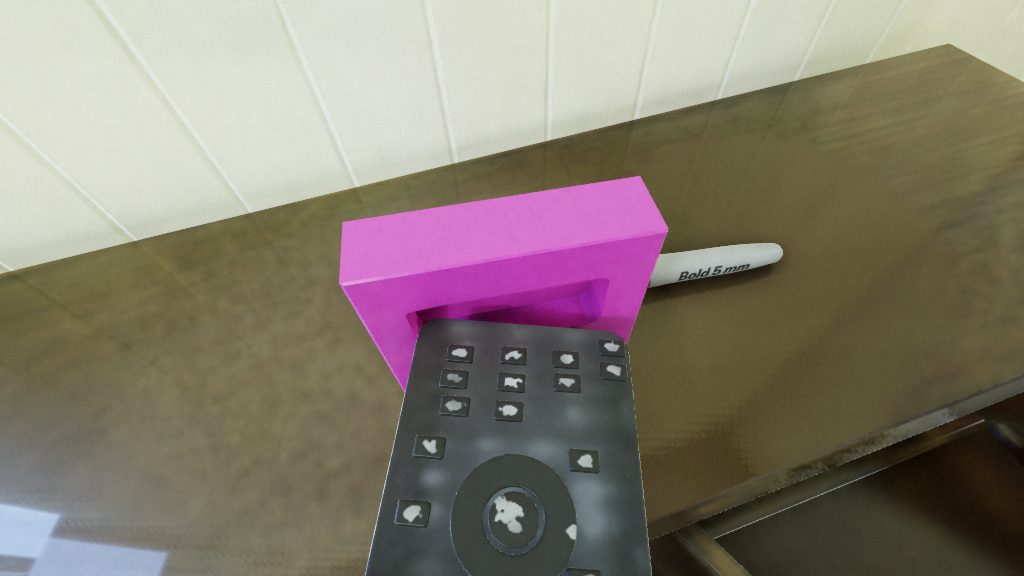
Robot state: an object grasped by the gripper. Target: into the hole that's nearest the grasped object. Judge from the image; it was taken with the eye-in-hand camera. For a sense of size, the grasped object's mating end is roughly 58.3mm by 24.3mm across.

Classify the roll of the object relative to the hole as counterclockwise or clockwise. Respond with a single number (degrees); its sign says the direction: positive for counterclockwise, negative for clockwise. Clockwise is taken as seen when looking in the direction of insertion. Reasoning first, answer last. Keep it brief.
Across its leading end, its midline runs from (432, 334) to (611, 349)
Matched to the hole, that would run from (433, 338) to (613, 345)
So it's rolled about 5° clockwise
Answer: -5
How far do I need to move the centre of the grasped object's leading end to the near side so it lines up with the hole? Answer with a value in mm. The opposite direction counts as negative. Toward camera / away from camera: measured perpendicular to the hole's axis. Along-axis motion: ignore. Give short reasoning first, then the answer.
Leading end at (521, 342), hole at (510, 317)
Gap along the axis ≈ 7.3 mm
Pushed straight in, it lands at (517, 321)
Its miss has a component of 5.5 px to the far side
Scale that way ≈ 1.7 px/mm
Offset = 5.5 / 1.7 = 3.2 mm
Answer: +3.2
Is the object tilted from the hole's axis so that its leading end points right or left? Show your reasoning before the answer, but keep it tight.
Leading end at (521, 342)
50 mm back along its center line: (511, 529)
If it were straight, that would be at (563, 526)
The difference has a component of 51.4 px left
At about 4.28 px/mm, that's 51.4 / 4.28 = 12.0 mm
Its back end leans asin(12.0 / 50) = 14° that way, so its leading end points right
Answer: right
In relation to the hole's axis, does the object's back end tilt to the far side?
no
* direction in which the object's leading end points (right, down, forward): [0.06, -0.80, 0.59]
